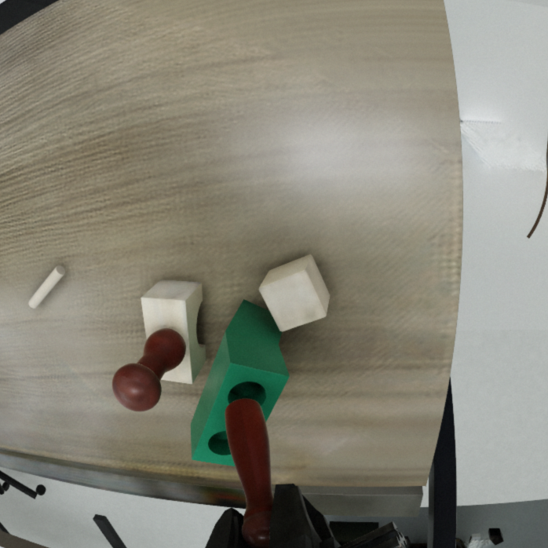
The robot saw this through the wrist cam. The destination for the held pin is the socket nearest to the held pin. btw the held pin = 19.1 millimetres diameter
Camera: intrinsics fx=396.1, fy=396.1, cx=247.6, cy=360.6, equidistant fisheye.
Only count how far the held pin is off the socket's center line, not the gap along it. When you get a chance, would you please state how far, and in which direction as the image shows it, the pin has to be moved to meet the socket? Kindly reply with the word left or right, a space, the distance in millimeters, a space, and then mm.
right 3.3 mm
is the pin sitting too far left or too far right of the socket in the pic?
too far left
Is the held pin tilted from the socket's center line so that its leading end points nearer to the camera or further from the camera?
nearer
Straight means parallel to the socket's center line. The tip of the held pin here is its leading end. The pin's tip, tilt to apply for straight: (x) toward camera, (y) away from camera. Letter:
y
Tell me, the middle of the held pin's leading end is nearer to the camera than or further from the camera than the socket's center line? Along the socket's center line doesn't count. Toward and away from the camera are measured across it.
nearer
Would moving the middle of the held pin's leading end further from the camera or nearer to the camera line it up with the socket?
further
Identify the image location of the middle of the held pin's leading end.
(242, 410)
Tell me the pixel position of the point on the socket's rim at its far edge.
(249, 411)
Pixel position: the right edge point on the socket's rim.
(266, 393)
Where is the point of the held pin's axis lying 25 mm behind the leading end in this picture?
(250, 451)
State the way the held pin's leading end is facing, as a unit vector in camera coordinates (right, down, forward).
[-0.15, -0.66, 0.74]
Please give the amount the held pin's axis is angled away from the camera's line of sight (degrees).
49
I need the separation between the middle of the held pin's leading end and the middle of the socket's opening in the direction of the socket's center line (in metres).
0.0116
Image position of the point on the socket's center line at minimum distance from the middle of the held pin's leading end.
(250, 412)
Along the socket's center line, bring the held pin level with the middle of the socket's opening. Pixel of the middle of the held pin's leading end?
(240, 395)
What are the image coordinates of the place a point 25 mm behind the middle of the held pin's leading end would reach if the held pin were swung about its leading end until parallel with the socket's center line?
(249, 447)
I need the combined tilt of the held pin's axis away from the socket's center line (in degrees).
7
